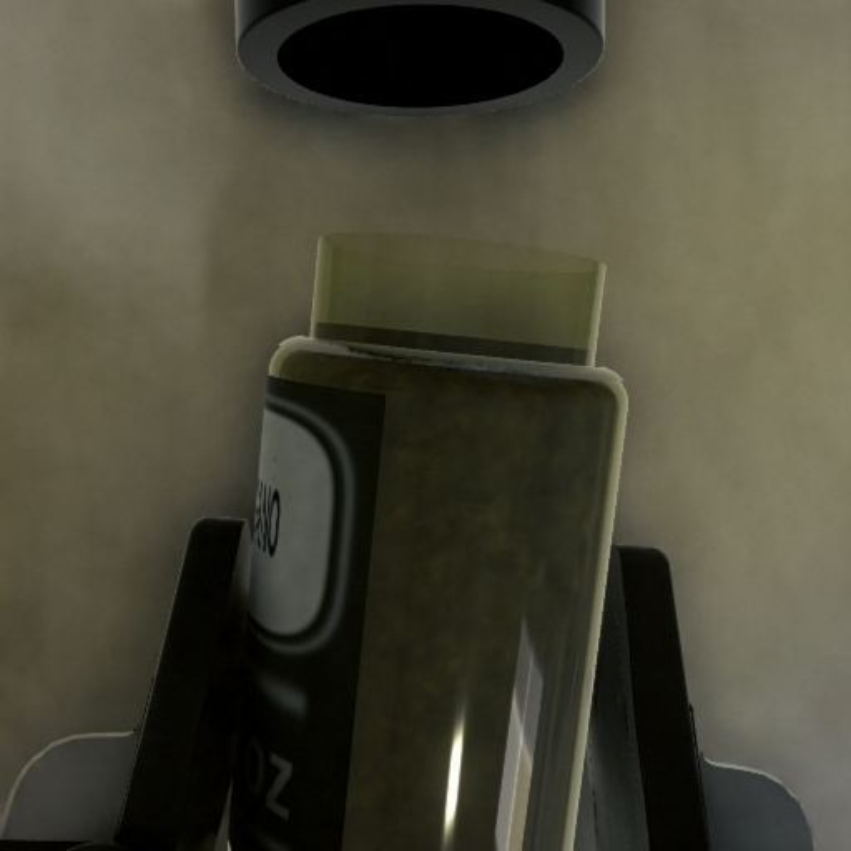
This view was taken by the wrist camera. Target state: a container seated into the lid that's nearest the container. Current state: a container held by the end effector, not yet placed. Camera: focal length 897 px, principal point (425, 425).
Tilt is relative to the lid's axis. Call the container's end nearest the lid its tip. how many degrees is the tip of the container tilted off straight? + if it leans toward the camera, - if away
+2.8°
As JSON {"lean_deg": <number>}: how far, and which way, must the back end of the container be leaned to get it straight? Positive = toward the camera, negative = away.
{"lean_deg": 2.8}
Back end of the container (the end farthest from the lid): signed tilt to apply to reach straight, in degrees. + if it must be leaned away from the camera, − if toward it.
-2.8°
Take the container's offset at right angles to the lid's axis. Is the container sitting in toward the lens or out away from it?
in
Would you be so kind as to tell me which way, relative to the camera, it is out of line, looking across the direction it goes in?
Toward the camera
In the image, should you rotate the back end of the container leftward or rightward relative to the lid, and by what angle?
Rightward, 6.6°
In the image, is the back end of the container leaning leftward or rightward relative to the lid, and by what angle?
Leftward, 6.6°
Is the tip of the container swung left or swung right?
It's swung right.
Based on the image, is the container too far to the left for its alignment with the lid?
No
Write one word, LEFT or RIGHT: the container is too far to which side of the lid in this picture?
RIGHT
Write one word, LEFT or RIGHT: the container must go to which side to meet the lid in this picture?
LEFT
